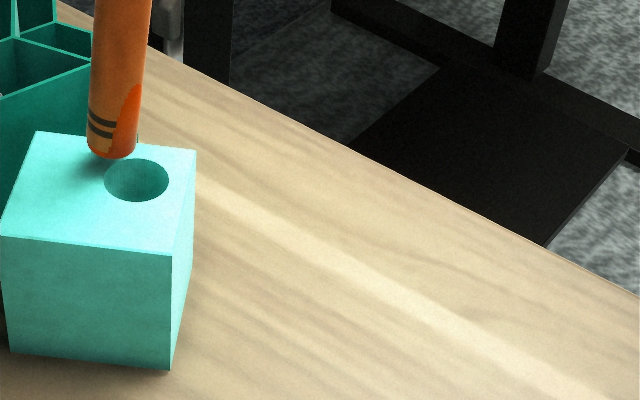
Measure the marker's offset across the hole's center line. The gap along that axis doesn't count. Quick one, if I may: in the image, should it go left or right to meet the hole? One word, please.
right

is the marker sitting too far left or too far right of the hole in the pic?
too far left

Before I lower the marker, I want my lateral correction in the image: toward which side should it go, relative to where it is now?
The right.

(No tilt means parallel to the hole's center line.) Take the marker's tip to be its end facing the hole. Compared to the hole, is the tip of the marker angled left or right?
Left.

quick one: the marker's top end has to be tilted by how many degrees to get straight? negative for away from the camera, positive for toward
-4°

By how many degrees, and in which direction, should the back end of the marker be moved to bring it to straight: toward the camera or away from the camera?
4°, away from the camera

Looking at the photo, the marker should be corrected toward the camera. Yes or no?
Yes
